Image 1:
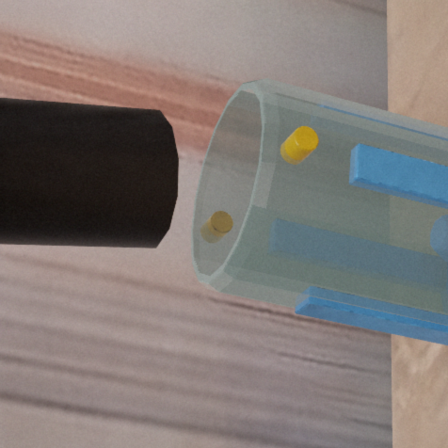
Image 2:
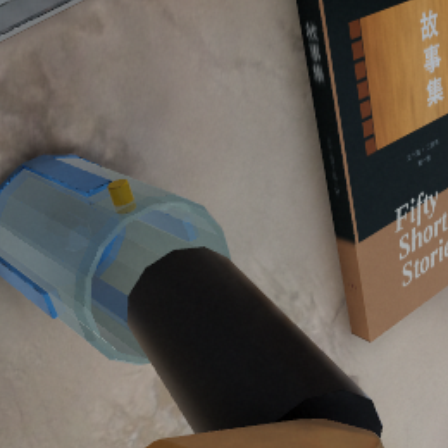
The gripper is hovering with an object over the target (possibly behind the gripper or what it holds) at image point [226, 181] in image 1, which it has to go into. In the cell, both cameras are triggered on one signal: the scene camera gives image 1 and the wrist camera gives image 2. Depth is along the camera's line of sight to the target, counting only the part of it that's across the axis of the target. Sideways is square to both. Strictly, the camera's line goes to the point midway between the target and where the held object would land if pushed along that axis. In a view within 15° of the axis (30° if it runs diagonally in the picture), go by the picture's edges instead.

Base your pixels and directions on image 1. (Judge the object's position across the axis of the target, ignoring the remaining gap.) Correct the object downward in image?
No
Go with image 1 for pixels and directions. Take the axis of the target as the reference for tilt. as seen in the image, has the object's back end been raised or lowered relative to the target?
it's been lowered.
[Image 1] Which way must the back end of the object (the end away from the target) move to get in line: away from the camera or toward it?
Away from the camera
